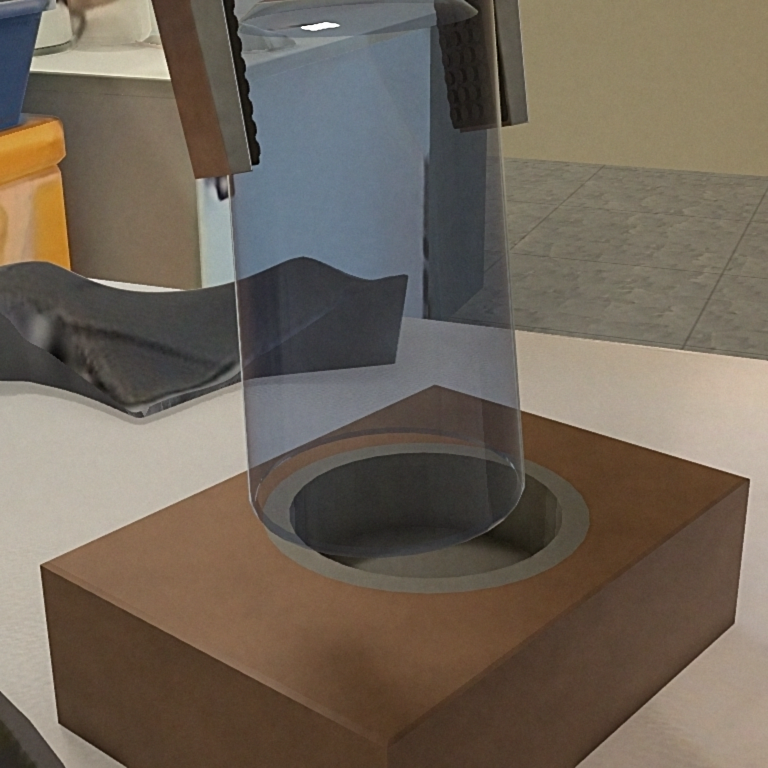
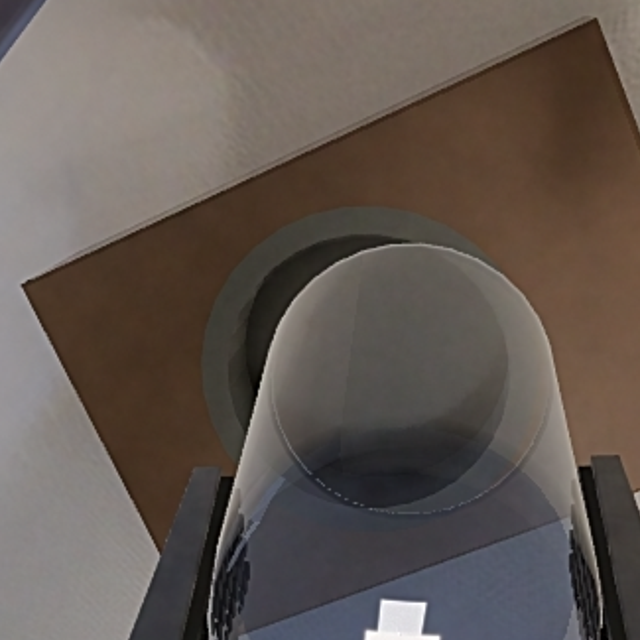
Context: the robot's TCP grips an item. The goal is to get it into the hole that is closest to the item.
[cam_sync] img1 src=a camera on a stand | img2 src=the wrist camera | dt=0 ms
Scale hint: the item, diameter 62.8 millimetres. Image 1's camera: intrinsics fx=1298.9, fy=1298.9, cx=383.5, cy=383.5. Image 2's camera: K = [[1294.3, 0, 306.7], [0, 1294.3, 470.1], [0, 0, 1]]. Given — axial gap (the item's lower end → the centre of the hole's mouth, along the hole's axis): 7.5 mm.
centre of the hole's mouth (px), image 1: (425, 509)
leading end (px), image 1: (387, 489)
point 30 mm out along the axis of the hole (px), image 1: (426, 390)
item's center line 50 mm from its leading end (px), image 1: (373, 282)
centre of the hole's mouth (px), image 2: (366, 376)
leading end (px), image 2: (408, 385)
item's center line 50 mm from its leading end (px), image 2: (407, 460)
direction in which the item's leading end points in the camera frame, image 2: [0.08, -0.34, 0.94]
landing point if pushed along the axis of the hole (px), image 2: (411, 375)
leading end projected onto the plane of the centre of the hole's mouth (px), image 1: (387, 518)
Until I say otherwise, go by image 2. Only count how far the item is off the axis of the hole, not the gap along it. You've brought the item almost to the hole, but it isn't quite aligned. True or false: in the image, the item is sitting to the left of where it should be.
False
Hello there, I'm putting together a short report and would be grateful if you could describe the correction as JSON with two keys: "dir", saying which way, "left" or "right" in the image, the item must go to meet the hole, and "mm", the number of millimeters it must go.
{"dir": "left", "mm": 9.6}
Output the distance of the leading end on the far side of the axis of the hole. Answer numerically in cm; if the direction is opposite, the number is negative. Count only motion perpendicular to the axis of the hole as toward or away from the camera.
-0.31
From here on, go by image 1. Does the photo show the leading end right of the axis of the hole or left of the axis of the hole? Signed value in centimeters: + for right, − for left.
-0.89
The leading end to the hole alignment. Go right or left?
right
